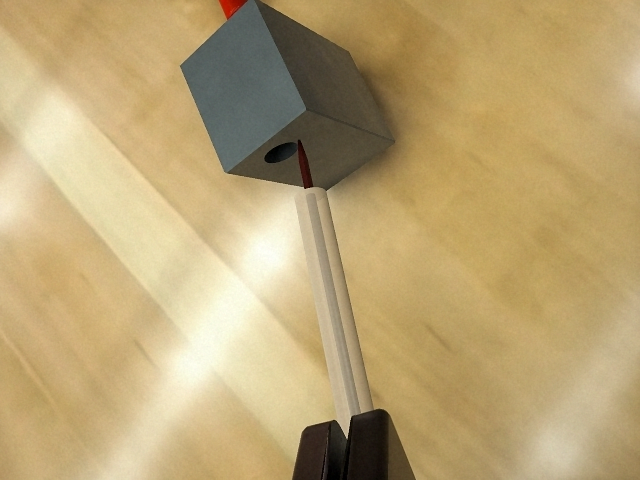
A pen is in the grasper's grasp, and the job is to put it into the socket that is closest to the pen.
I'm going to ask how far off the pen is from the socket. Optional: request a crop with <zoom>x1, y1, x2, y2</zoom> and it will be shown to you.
<zoom>210, 80, 360, 230</zoom>
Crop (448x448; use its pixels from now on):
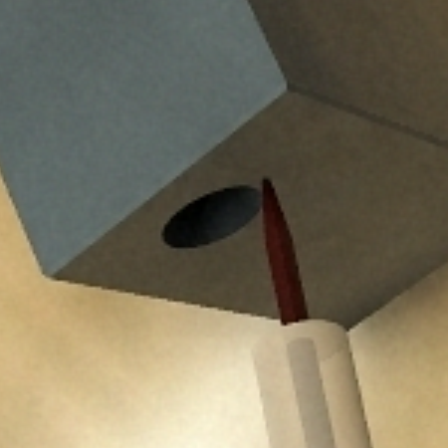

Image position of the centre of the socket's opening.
(213, 217)

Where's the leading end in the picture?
(266, 180)

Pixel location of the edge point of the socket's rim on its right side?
(263, 194)

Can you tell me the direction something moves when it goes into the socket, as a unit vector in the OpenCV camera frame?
[-0.40, -0.87, 0.28]

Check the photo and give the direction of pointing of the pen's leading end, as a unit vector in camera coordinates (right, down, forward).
[-0.19, -0.90, 0.39]

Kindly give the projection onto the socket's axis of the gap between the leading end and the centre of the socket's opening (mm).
1.3 mm

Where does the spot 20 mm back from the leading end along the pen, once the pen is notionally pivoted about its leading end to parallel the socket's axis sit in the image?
(360, 382)

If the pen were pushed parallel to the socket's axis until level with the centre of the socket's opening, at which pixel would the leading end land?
(260, 167)

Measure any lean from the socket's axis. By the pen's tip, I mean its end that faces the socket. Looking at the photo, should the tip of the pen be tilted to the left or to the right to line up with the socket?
To the left.

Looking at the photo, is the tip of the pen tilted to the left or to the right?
To the right.

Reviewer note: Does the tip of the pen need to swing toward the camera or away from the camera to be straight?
The tip needs to swing 7° toward the camera.

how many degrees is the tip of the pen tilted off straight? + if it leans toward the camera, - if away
-7°

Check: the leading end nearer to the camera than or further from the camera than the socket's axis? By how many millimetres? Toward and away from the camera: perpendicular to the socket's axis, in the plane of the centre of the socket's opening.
Nearer, 5.1 mm

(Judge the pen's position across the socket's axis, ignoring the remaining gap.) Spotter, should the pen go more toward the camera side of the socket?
No
